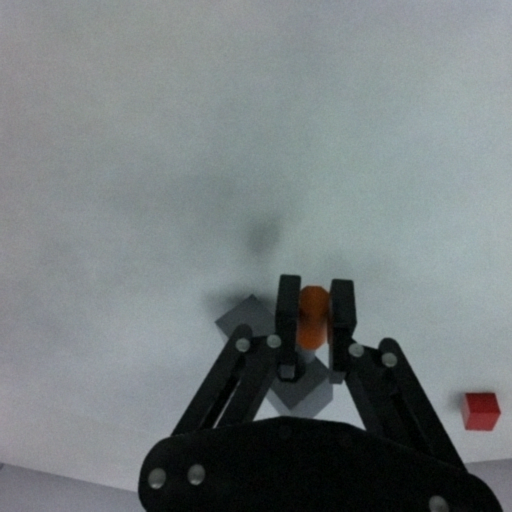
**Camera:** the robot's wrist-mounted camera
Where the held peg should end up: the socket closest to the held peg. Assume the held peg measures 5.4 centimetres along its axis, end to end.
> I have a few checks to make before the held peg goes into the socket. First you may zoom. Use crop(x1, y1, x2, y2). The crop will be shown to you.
crop(250, 310, 360, 420)
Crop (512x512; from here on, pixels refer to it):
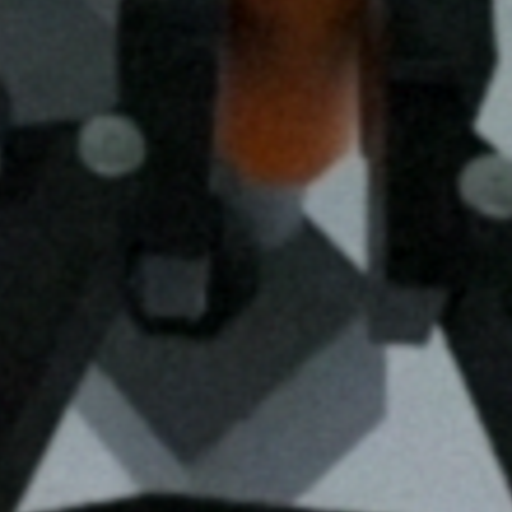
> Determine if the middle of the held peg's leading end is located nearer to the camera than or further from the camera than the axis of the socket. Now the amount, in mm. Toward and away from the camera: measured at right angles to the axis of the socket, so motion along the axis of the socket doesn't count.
0 mm
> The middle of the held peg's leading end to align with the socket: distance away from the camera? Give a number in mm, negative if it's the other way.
0
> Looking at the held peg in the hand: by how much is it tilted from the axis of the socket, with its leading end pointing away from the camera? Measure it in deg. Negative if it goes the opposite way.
1.2
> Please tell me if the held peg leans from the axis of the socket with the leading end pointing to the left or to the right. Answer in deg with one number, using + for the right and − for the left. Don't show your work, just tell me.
-5.0
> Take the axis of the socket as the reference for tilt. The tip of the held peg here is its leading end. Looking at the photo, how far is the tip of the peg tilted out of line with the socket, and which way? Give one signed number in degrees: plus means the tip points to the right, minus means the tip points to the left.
-5.0°
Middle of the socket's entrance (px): [181, 261]
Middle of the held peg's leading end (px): [268, 239]
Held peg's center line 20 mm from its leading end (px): [277, 149]
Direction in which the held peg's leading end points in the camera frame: [0.06, 0.65, 0.76]
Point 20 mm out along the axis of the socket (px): [164, 172]
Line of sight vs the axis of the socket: 24.7 deg
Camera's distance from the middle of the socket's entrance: 19.0 cm
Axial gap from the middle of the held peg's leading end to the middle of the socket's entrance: 2 mm
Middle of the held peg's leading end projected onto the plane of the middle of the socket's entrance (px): [269, 249]
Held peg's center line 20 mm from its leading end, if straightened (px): [258, 148]
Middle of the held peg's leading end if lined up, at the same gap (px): [179, 252]
